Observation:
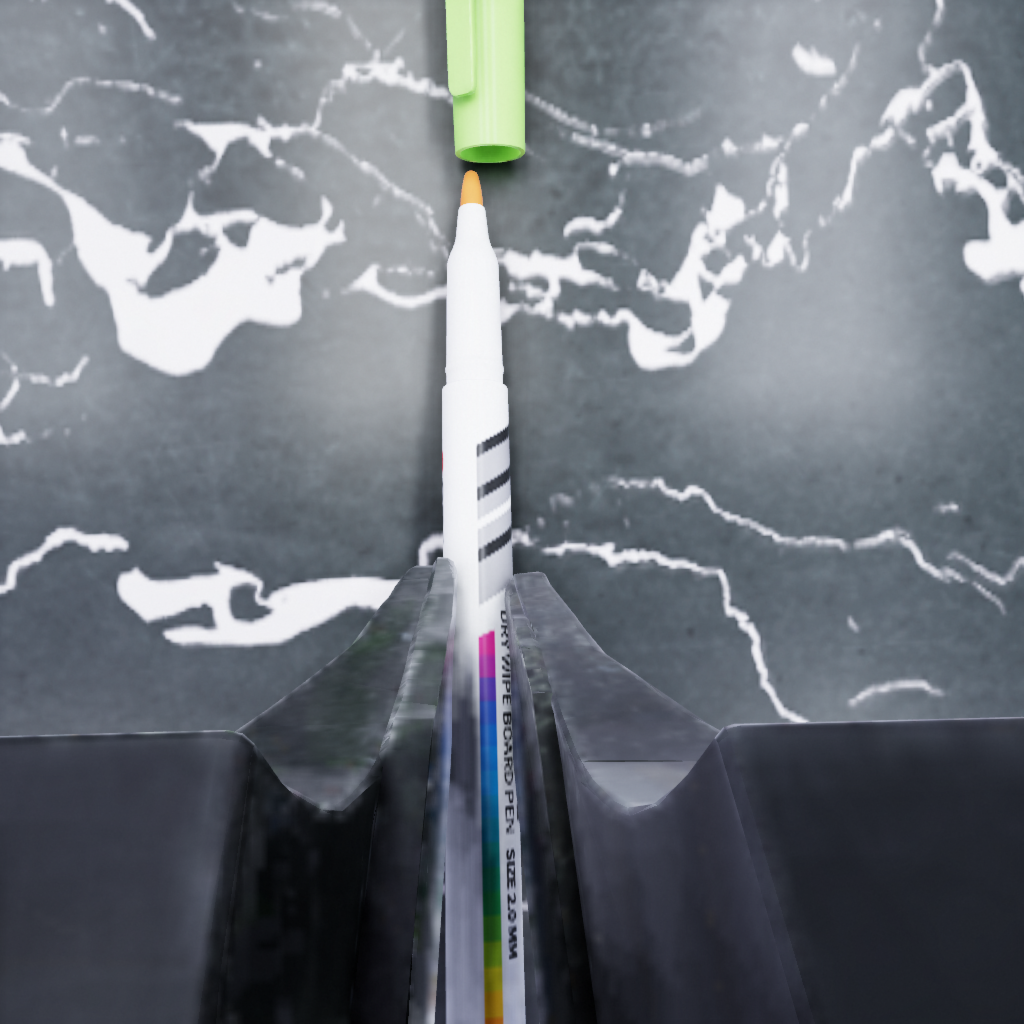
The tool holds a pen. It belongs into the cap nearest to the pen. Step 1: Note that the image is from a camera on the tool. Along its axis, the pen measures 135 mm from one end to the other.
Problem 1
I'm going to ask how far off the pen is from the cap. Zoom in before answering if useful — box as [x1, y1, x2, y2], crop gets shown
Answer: [350, 50, 630, 330]
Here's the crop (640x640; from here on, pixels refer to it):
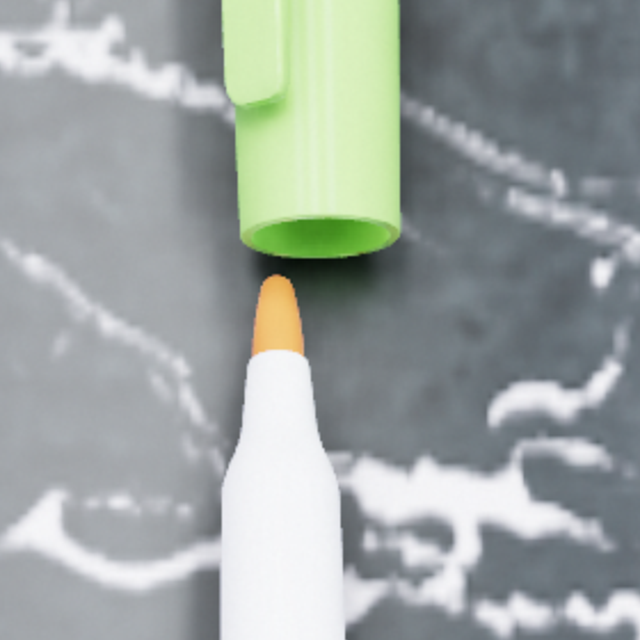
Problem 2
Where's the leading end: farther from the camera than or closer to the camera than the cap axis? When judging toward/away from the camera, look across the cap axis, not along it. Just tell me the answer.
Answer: farther
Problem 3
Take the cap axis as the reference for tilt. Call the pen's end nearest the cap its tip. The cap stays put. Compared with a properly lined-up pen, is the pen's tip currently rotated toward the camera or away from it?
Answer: The tip is rotated 16° away from the camera.
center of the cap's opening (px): [320, 237]
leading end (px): [276, 278]
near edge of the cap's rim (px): [320, 218]
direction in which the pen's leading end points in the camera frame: [-0.02, -0.98, 0.20]
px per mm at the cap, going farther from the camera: 4.1
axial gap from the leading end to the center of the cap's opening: 1.8 mm
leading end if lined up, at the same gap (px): [321, 265]
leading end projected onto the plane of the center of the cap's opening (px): [276, 251]
